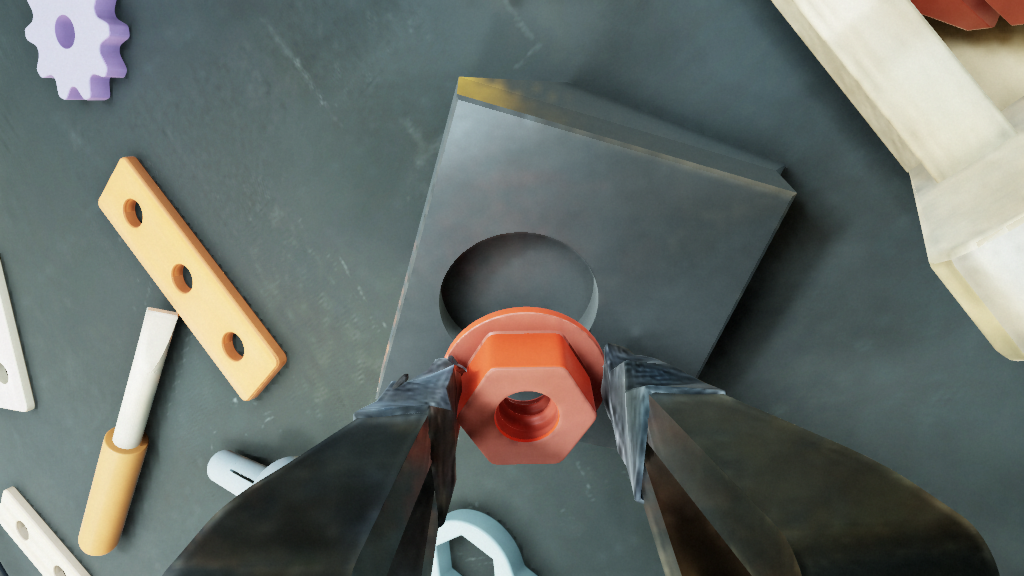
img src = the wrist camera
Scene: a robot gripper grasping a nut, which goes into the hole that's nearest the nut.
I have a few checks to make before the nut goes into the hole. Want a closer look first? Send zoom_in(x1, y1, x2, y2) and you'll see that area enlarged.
zoom_in(350, 140, 680, 470)
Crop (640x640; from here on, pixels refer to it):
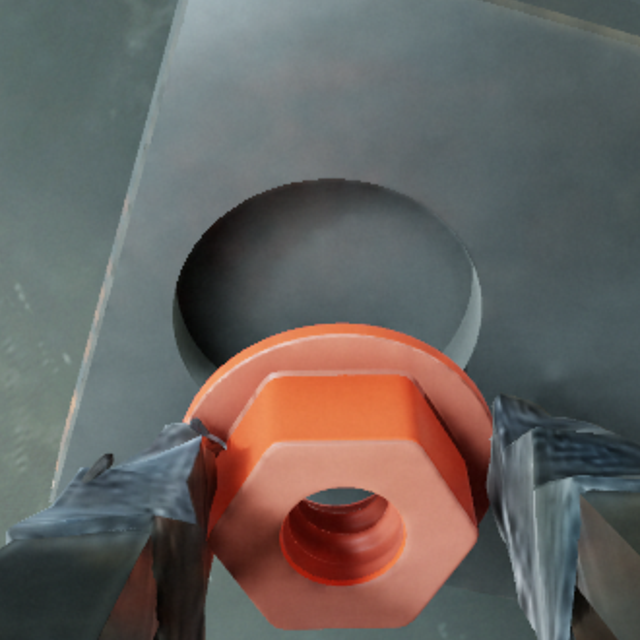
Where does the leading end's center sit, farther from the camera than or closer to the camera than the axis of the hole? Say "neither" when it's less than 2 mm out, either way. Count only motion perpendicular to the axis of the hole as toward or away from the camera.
Farther
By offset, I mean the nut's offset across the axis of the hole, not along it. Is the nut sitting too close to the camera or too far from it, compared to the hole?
Too far
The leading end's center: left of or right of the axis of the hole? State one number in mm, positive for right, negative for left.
-0.2
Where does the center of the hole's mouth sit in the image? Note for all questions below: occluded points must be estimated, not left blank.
(327, 318)
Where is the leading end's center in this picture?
(337, 457)
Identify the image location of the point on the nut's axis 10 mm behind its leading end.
(341, 516)
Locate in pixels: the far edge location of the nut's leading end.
(347, 578)
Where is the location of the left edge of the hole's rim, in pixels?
(173, 330)
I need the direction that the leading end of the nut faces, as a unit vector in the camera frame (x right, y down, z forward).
[-0.03, -0.49, 0.87]
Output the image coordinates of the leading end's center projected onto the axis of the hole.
(337, 438)
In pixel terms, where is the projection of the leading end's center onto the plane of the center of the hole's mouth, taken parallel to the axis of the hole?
(327, 335)
